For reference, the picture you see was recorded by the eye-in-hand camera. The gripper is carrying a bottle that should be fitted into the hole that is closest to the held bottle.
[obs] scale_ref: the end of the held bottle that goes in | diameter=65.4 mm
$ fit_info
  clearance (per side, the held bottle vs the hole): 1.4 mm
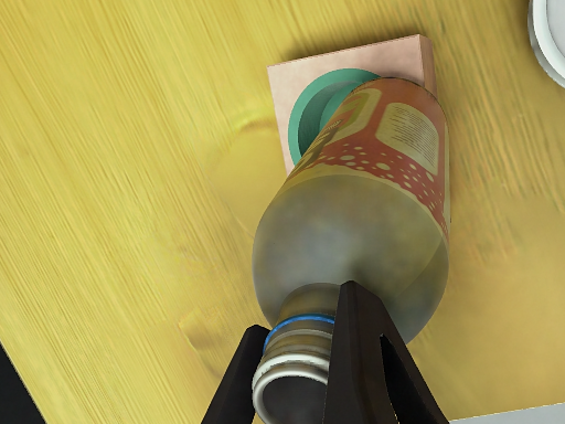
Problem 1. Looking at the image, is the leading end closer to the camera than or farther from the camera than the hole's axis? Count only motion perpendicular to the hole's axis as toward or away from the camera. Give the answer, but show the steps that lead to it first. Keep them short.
Leading end at x=390, y=135, hole at x=349, y=140
Gap along the axis ≈ 10.9 mm
Pushed straight in, it lands at x=394, y=134
Its miss has a component of 44.9 px closer to the camera
Scale that way ≈ 1.62 px/mm
Offset = 44.9 / 1.62 = 27.7 mm
Answer: closer

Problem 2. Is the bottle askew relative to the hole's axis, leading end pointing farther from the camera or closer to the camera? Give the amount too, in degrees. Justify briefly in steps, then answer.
Leading end at x=390, y=135
50 mm back along its center line: x=379, y=169
If it were straight, that would be at x=363, y=146
The difference has a component of 6.8 px closer to the camera
At about 2.01 px/mm, that's 6.8 / 2.01 = 3.4 mm
Its rear end leans asin(3.4 / 50) = 4° that way, so its leading end points farther from the camera
Answer: farther, 4°

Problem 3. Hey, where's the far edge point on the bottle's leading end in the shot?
x=338, y=154

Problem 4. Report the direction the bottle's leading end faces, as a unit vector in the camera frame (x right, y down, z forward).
[0.17, -0.50, 0.85]

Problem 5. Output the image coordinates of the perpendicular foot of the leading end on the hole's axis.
x=343, y=142

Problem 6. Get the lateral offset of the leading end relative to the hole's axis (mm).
28.3 mm
